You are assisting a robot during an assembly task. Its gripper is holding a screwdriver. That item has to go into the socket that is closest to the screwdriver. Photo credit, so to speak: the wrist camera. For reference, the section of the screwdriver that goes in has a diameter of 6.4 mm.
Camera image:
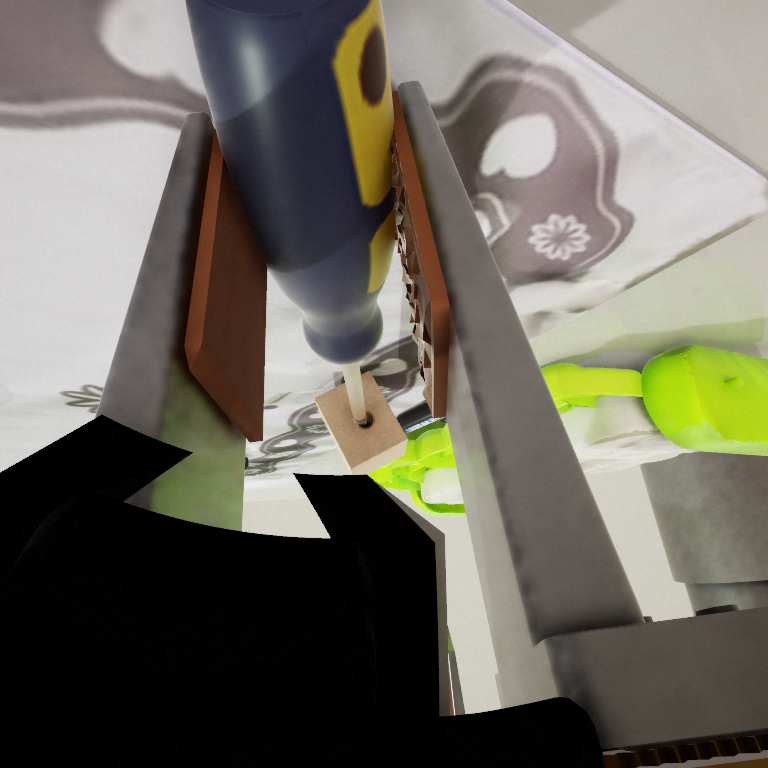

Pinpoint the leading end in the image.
[361, 423]
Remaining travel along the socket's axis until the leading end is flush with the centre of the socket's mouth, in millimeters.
Can't tell exactly when looking along the axis: probably 0 to 17 mm. A side view would settle it.
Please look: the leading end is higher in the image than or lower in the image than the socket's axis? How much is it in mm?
1.9 mm lower
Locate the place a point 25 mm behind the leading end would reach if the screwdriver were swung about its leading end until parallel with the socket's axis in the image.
[359, 409]
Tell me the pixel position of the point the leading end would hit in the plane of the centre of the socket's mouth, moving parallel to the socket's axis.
[361, 423]
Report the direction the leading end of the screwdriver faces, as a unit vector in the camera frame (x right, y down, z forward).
[0.00, 0.33, 0.95]
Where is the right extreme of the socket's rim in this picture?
[373, 420]
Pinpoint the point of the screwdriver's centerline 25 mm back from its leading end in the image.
[358, 409]
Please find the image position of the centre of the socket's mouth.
[365, 420]
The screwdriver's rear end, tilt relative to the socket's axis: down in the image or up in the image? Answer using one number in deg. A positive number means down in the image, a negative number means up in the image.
-0.1
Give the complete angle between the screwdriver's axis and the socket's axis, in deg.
0.6
